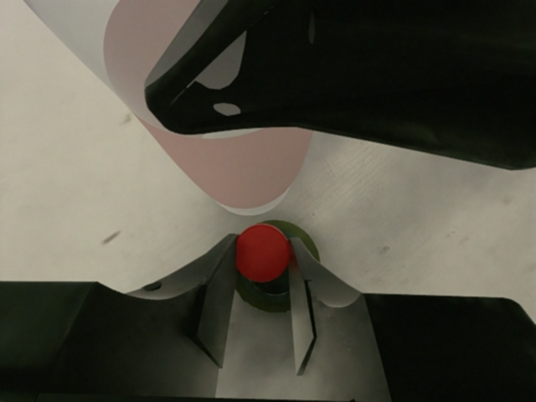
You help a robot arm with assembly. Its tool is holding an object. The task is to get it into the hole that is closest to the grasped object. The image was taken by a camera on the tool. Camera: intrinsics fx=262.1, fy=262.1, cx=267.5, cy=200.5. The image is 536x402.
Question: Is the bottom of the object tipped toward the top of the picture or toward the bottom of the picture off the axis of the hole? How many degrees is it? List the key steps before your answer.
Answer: Bottom at (262, 250)
10 mm back along its center line: (261, 253)
If it were straight, that would be at (261, 249)
The difference has a component of 3.8 px toward the bottom of the picture
At about 1.87 px/mm, that's 3.8 / 1.87 = 2.0 mm
Its rear end leans asin(2.0 / 10) = 12° that way, so its bottom points toward the top of the picture
=> 12 deg up
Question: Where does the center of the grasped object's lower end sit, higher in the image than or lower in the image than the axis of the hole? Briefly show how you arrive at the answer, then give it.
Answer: Bottom at (262, 250), hole at (274, 264)
Gap along the axis ≈ 4.2 mm
Pushed straight in, it lands at (262, 251)
Its miss has a component of 13.5 px toward the top of the picture
Scale that way ≈ 1.72 px/mm
Offset = 13.5 / 1.72 = 7.8 mm
=> higher
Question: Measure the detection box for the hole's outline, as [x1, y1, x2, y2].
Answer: [245, 235, 304, 295]
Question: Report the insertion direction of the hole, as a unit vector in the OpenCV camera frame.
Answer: [0.03, 0.25, 0.97]
